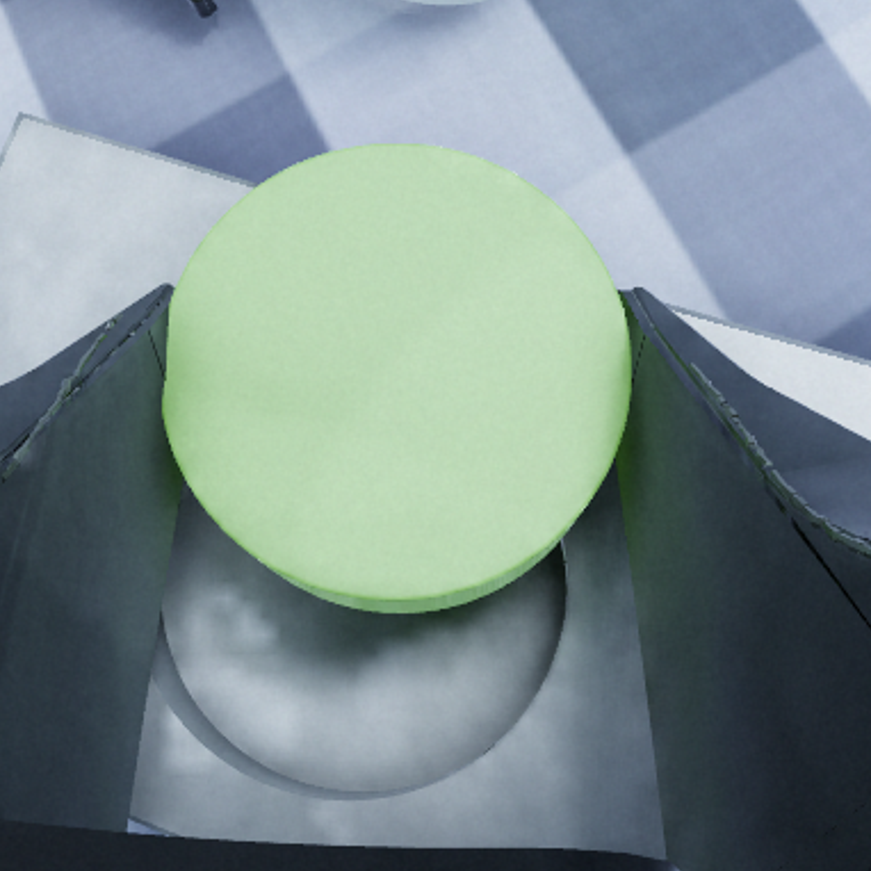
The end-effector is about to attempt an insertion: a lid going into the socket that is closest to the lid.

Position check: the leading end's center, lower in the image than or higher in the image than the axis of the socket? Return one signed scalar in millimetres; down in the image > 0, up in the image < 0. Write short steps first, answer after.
Leading end at (399, 405), socket at (343, 581)
Gap along the axis ≈ 5.6 mm
Pushed straight in, it lands at (405, 414)
Its miss has a component of 167.4 px up in the image
Scale that way ≈ 8.08 px/mm
Offset = 167.4 / 8.08 = 20.7 mm
=> -20.7
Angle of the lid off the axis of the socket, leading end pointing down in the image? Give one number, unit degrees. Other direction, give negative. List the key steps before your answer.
Leading end at (399, 405)
20 mm back along its center line: (394, 364)
If it were straight, that would be at (377, 367)
The difference has a component of 2.8 px up in the image
At about 9.28 px/mm, that's 2.8 / 9.28 = 0.3 mm
Its rear end leans asin(0.3 / 20) = 1° that way, so its leading end points down in the image
=> +1
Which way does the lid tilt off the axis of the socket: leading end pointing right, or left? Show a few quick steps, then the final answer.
Leading end at (399, 405)
20 mm back along its center line: (394, 364)
If it were straight, that would be at (377, 367)
The difference has a component of 16.3 px right
At about 9.49 px/mm, that's 16.3 / 9.49 = 1.7 mm
Its rear end leans asin(1.7 / 20) = 5° that way, so its leading end points left
=> Left
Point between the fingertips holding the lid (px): (397, 275)
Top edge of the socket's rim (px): (348, 366)
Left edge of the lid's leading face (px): (194, 401)
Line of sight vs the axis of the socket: 10°
